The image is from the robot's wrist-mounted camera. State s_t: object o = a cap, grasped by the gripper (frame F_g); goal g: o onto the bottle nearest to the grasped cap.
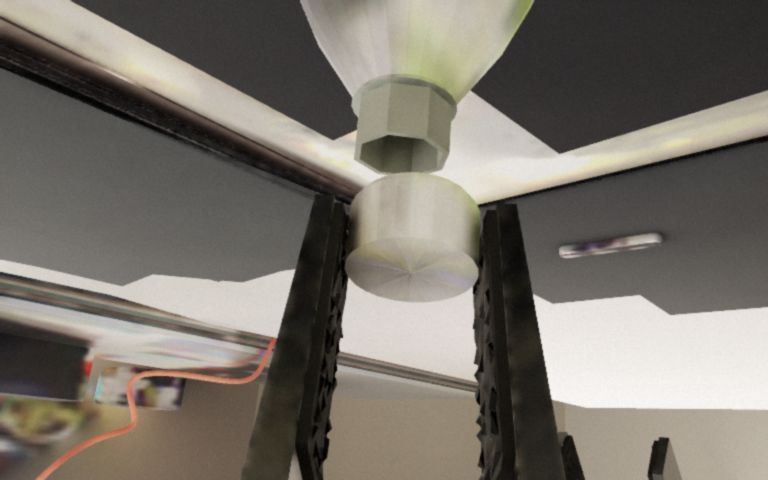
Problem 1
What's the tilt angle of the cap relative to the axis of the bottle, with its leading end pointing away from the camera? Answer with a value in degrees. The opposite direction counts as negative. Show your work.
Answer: If it were straight, the cap would be seen about 67° from end-on
It's seen about 55° from end-on
Its tail end leans 67 - 55 = 12° closer to the camera, so its leading end points farther from the camera
Answer: +12
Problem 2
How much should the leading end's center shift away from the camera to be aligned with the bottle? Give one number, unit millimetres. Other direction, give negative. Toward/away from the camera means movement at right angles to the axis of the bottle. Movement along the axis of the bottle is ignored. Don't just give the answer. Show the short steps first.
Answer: Leading end at [415, 208], bottle at [400, 156]
Gap along the axis ≈ 14.9 mm
Pushed straight on, it lands at [419, 149]
Its miss has a component of 8.1 px closer to the camera
Scale that way ≈ 2.02 px/mm
Offset = 8.1 / 2.02 = 4.0 mm
Answer: +4.0
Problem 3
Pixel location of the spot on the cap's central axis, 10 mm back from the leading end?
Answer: [412, 246]
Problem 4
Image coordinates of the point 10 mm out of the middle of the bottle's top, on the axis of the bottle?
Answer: [397, 194]
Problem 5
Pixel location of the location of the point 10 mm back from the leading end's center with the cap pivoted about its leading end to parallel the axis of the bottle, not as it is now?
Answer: [412, 251]
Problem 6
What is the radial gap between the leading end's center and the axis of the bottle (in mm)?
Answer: 5.8
